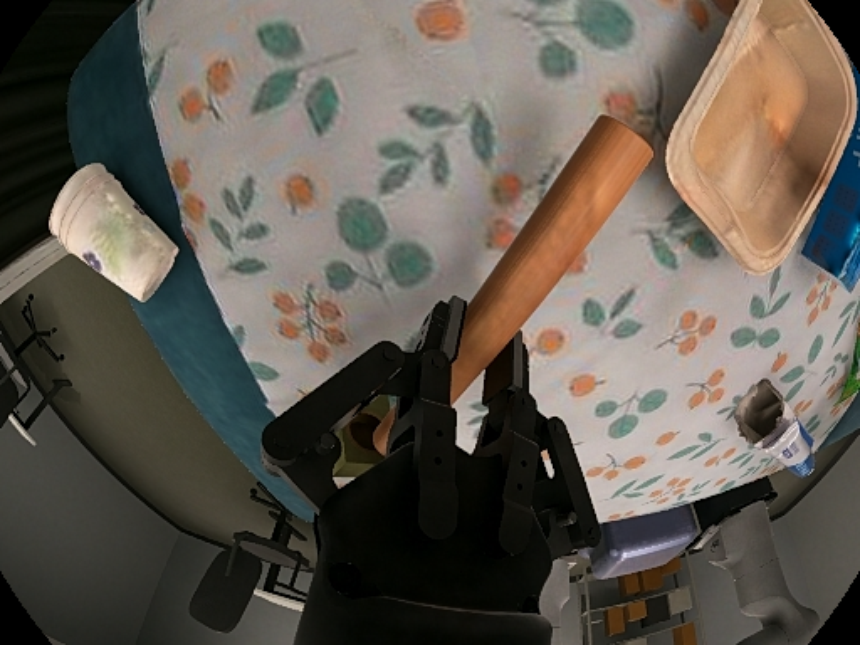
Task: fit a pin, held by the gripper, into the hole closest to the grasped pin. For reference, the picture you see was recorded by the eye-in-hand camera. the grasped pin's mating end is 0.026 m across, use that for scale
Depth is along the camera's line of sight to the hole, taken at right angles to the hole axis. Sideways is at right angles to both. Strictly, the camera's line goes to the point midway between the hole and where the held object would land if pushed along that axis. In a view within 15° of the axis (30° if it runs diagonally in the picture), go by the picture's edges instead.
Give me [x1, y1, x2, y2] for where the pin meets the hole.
[300, 370, 470, 540]
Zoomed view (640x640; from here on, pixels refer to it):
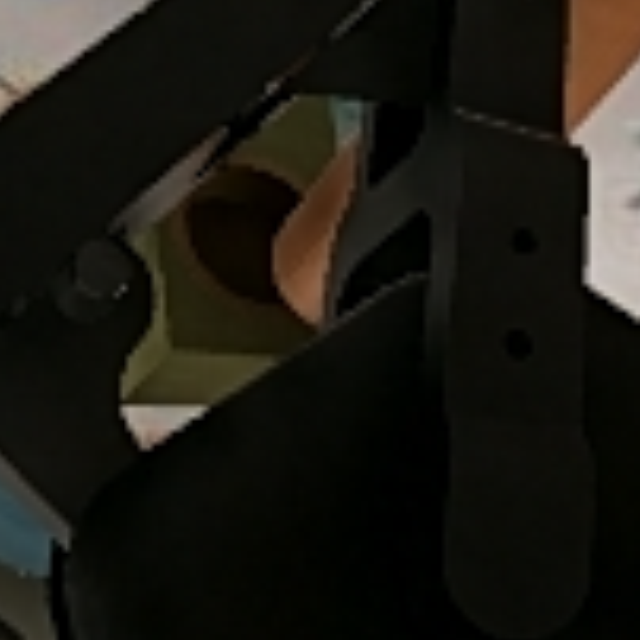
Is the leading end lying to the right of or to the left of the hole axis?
Right
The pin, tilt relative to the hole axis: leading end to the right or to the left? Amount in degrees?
Right, 4°
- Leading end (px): [335, 275]
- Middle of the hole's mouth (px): [258, 234]
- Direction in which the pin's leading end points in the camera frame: [-0.46, 0.70, 0.55]
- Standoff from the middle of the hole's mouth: 9.4 mm
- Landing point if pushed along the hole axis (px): [312, 297]
